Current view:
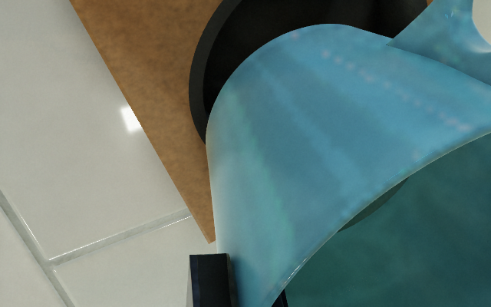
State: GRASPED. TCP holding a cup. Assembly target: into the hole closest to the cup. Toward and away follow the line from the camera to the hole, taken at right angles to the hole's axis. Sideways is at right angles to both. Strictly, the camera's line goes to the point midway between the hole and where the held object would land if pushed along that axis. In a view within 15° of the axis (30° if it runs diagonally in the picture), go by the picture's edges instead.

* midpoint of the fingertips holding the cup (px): [231, 279]
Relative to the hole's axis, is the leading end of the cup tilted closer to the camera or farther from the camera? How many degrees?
farther, 1°
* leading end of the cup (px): [302, 118]
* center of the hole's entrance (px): [315, 73]
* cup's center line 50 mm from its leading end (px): [396, 233]
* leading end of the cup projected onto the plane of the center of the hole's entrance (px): [287, 100]
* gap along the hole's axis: 11 mm
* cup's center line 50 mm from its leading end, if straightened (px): [396, 234]
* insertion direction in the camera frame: [-0.36, -0.58, 0.73]
